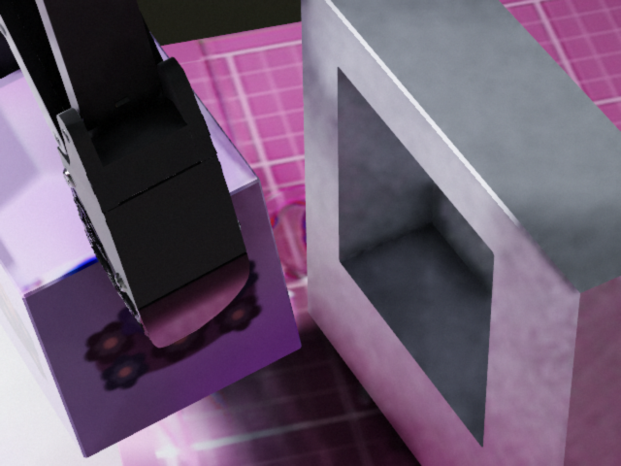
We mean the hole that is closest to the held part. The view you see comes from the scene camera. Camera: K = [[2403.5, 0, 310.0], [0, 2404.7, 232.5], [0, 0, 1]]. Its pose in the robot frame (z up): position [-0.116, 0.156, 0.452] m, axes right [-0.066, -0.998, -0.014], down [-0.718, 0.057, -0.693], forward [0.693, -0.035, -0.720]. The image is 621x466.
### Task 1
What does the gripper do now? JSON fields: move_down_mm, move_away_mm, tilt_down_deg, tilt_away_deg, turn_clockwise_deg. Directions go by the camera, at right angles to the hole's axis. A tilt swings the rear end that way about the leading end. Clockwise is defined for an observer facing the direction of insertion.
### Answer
{"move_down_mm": 34.9, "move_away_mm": -17.0, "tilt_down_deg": -6, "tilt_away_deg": -6, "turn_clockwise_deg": 0}
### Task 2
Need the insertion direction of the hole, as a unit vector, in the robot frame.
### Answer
[0.42, -0.91, 0.00]
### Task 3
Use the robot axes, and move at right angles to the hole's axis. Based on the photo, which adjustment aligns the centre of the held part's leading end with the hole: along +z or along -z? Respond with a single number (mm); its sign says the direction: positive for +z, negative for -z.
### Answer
-9.9
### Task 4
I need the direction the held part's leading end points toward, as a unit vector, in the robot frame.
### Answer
[0.42, -0.89, 0.15]
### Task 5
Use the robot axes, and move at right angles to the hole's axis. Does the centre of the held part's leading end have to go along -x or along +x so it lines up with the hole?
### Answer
-x
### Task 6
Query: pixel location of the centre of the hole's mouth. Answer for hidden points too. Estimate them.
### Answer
(410, 257)
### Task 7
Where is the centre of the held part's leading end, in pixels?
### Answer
(220, 179)
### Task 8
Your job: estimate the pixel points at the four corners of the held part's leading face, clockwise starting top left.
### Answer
(134, 9), (264, 177), (306, 346), (183, 180)
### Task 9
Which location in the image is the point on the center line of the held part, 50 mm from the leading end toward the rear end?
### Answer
(39, 273)
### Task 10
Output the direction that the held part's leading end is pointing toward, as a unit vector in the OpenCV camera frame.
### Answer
[0.86, -0.46, 0.21]
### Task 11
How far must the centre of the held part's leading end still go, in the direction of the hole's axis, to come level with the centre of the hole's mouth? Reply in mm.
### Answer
31.9 mm
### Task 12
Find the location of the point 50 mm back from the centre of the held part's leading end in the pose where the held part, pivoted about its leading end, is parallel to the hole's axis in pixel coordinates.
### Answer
(33, 252)
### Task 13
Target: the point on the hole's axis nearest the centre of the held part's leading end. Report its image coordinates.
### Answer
(294, 305)
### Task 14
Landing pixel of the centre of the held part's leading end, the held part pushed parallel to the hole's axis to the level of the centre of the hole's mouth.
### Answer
(334, 134)
